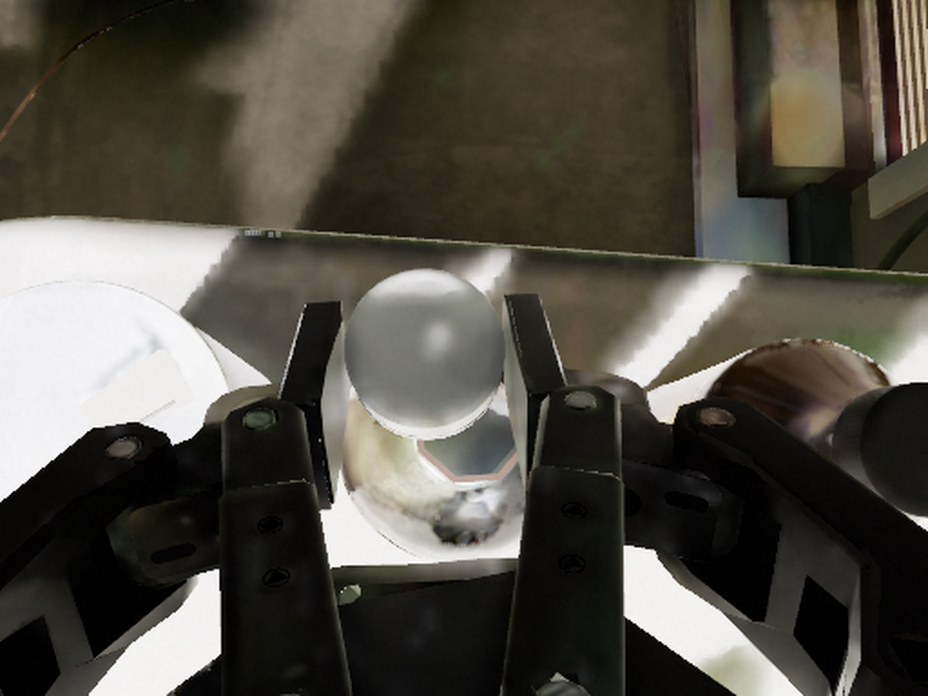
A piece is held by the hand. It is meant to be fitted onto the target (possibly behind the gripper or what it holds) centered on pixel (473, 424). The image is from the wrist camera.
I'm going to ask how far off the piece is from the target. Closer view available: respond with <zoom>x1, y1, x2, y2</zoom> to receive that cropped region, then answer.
<zoom>220, 200, 580, 560</zoom>
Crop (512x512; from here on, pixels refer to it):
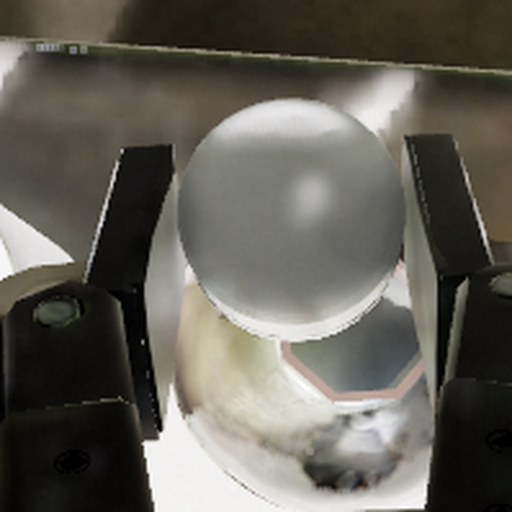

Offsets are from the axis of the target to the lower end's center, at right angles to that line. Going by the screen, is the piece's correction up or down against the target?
The correction is down on the screen.

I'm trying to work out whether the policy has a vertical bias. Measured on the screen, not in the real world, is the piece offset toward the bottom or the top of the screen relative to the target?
Top

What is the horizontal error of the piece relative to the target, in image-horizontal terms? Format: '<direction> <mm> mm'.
left 9.9 mm

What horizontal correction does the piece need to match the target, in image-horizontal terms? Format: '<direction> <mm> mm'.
right 9.9 mm

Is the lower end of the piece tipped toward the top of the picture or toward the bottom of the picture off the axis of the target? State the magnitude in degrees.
down, 1 deg

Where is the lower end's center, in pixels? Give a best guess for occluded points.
(294, 232)

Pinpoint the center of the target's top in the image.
(360, 318)

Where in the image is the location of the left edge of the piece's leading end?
(186, 232)

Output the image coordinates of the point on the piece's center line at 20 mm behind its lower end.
(294, 209)

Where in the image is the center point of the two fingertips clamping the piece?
(293, 198)

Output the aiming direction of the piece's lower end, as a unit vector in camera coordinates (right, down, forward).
[-0.04, 0.16, 0.99]

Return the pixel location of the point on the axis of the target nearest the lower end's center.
(363, 315)

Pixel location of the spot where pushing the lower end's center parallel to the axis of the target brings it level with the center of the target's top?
(293, 239)
